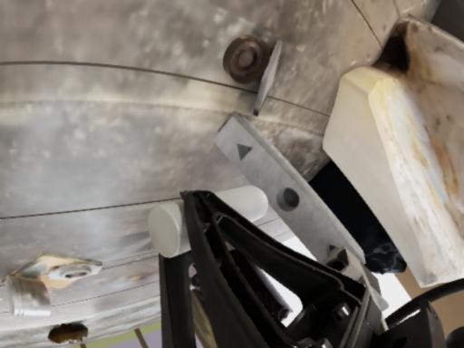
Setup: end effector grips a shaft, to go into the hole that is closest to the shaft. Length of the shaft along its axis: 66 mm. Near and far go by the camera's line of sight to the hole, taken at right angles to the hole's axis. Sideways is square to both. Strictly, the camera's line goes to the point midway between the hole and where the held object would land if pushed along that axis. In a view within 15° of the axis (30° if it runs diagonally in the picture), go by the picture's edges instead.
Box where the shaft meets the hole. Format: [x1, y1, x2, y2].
[150, 110, 330, 290]
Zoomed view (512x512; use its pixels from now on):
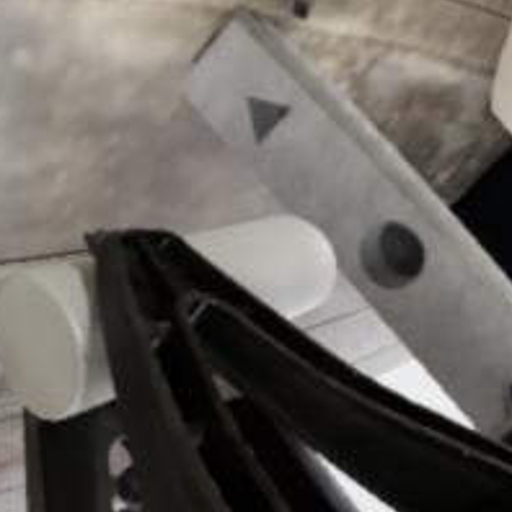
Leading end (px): (293, 262)
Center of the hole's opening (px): (390, 254)
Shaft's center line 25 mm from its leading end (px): (224, 285)
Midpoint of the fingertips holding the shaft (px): (94, 292)
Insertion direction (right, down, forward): [0.47, -0.01, 0.88]
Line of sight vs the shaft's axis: 30.0°
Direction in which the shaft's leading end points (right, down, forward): [0.55, -0.05, 0.83]
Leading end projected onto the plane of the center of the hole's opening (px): (382, 233)
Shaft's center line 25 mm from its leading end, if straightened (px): (237, 280)
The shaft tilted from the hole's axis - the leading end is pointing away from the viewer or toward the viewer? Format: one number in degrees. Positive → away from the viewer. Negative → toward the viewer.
-6.3
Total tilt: 6.3°
